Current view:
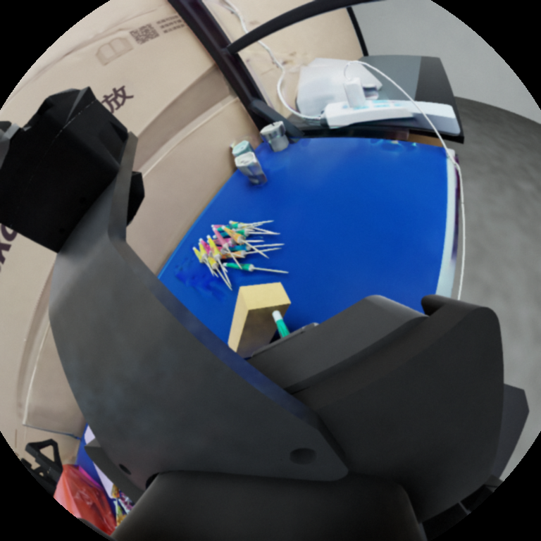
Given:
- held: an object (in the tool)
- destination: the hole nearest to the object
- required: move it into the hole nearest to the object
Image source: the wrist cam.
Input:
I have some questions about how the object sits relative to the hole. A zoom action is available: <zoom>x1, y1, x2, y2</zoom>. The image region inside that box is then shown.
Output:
<zoom>220, 270, 320, 370</zoom>
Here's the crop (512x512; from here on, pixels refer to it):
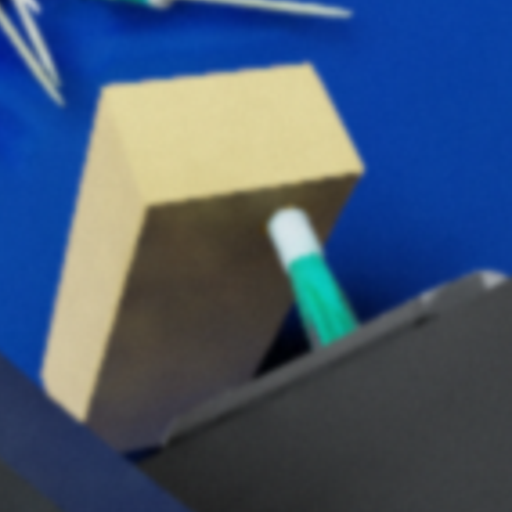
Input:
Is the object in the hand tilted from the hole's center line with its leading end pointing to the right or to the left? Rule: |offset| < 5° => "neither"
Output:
neither
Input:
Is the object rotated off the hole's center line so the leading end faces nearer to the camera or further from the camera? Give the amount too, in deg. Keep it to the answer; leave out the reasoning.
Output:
Further, 3°
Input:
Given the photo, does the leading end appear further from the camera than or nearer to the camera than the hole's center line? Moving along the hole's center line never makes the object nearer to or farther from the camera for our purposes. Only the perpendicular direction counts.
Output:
Nearer
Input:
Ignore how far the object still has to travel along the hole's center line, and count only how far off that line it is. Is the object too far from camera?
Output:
No
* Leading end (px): (284, 216)
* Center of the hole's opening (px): (284, 221)
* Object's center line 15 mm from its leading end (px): (324, 307)
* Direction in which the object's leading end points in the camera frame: [-0.32, -0.67, 0.67]
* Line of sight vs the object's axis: 59°
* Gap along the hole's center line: 2 mm
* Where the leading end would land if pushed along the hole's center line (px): (279, 205)
